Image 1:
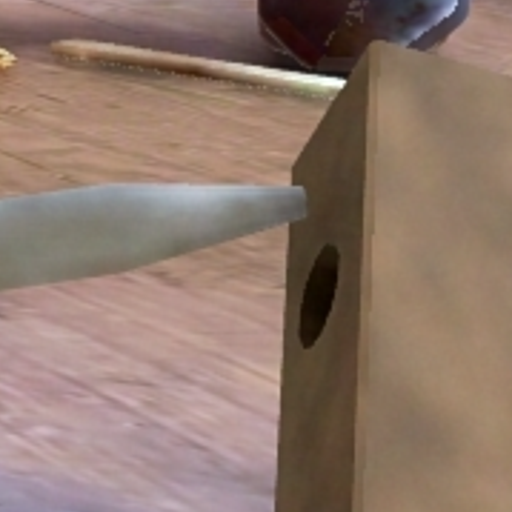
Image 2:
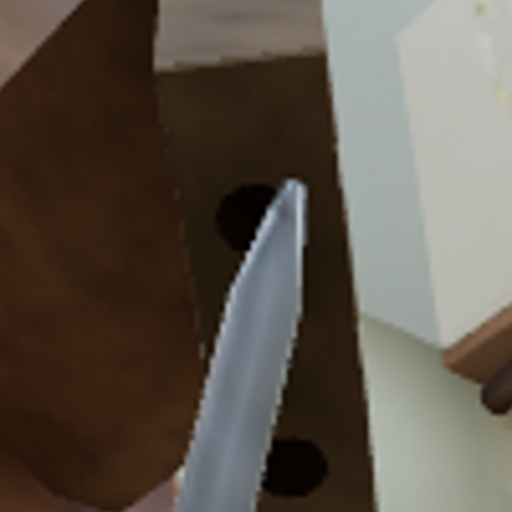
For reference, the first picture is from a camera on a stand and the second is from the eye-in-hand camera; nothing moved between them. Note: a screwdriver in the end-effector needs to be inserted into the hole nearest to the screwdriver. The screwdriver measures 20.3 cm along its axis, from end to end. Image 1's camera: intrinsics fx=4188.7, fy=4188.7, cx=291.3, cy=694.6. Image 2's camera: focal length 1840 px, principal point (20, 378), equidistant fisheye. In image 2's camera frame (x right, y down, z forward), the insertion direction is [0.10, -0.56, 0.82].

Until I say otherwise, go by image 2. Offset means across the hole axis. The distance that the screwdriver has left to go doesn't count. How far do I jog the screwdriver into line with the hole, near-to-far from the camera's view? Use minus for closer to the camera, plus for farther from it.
+4.3 mm
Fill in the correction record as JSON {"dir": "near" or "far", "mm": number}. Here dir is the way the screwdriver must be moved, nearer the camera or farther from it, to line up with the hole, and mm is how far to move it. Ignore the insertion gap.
{"dir": "far", "mm": 4.3}
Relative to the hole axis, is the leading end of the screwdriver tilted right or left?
Right
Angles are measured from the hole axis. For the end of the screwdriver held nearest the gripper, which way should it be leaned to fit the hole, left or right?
right
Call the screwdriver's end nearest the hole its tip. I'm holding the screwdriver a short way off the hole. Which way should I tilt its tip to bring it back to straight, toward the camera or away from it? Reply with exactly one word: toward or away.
away
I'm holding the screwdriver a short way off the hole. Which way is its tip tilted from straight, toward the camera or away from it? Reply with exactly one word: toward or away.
toward
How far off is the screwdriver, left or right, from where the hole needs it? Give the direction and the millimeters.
3.1 mm right
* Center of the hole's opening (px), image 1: (318, 295)
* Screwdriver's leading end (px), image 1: (303, 202)
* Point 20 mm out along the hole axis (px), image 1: (9, 214)
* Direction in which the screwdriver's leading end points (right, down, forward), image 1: [0.96, -0.16, 0.22]
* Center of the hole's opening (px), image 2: (256, 220)
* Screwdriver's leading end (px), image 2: (292, 188)
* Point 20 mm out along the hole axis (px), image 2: (258, 352)
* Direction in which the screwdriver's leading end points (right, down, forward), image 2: [0.28, -0.78, 0.56]
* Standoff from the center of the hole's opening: 2.5 mm
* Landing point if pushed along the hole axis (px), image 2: (291, 173)
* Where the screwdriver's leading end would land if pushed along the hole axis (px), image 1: (341, 212)
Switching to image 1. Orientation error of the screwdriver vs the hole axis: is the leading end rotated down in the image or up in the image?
Up
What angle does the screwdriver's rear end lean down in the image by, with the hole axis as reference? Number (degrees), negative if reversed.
22
